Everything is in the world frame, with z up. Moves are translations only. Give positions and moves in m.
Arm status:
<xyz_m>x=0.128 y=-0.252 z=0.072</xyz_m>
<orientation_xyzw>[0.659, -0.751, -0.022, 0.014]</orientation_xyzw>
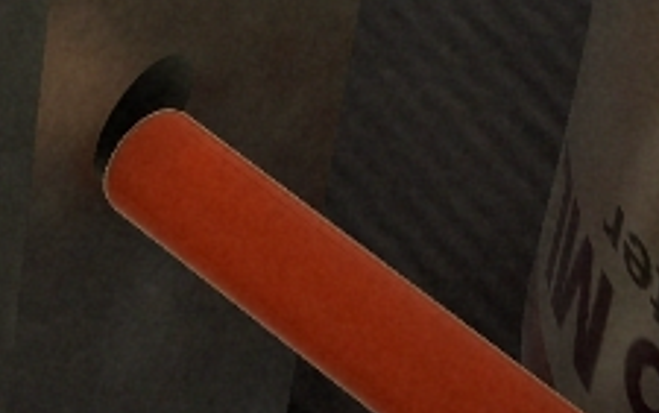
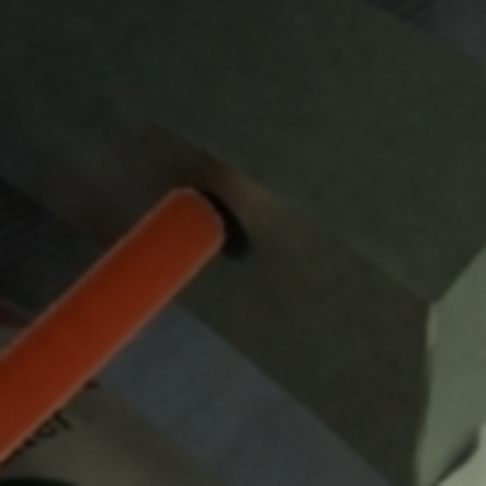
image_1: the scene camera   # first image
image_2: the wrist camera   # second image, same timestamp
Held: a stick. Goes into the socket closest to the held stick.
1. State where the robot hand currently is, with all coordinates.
x=0.128 y=-0.252 z=0.072
